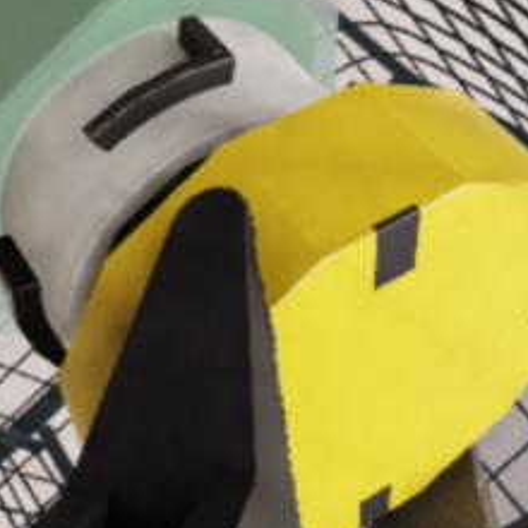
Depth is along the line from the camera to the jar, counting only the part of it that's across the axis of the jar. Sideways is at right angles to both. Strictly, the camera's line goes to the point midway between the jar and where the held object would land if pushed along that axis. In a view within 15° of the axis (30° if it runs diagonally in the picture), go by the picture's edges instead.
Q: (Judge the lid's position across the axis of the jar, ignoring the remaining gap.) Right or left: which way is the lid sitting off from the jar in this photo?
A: right

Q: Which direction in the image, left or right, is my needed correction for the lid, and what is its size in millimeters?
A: Left, 3.4 mm

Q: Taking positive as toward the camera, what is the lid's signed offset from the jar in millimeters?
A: -2.0 mm
